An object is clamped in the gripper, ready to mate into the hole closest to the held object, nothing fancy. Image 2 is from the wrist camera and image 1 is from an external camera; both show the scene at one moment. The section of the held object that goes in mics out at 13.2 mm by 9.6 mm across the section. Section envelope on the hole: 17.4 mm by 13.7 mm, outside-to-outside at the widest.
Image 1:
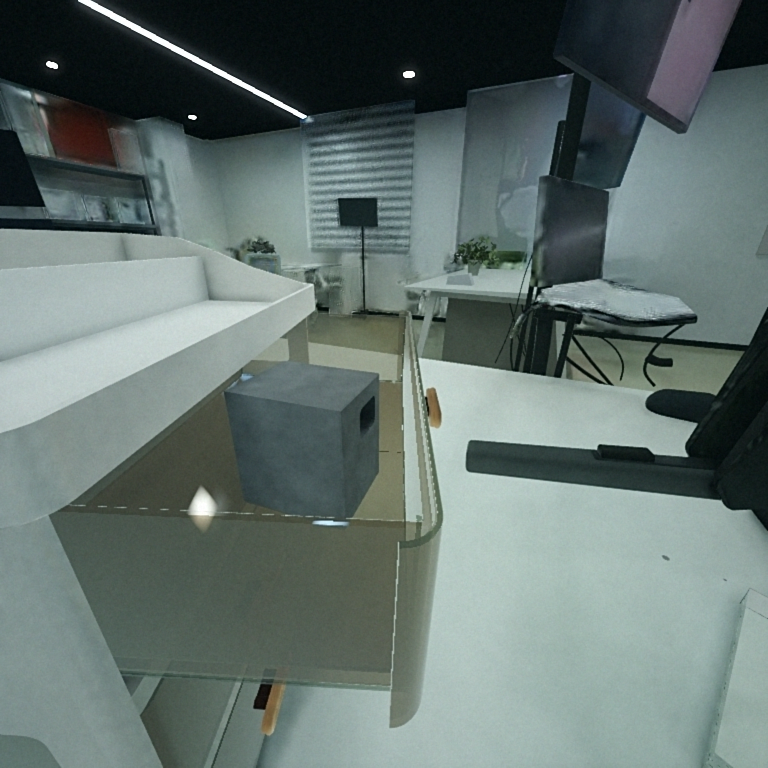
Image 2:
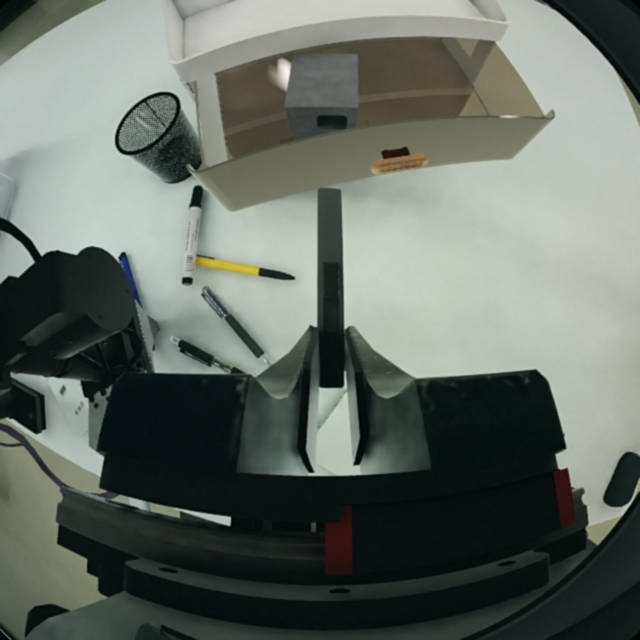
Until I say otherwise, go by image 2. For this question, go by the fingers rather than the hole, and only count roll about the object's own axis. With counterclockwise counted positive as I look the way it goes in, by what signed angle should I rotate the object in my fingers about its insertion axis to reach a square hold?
5.2°
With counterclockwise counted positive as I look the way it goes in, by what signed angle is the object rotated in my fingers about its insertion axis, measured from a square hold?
-5.2°
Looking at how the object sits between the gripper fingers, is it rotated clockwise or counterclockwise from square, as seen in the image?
Clockwise
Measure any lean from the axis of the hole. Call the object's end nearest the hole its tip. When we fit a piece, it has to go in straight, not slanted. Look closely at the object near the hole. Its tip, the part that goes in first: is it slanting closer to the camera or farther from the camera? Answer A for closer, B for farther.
B
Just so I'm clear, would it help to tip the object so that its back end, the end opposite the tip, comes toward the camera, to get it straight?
No
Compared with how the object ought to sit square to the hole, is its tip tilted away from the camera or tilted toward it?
Away from the camera
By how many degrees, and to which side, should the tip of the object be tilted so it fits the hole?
3.0° to the right
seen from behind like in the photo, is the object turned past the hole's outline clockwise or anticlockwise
clockwise
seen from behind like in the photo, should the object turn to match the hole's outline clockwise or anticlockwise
anticlockwise
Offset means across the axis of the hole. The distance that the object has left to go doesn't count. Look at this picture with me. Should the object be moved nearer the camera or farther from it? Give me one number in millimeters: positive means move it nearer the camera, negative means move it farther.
+9.5 mm
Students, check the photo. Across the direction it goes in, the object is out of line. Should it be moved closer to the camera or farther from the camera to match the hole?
Closer
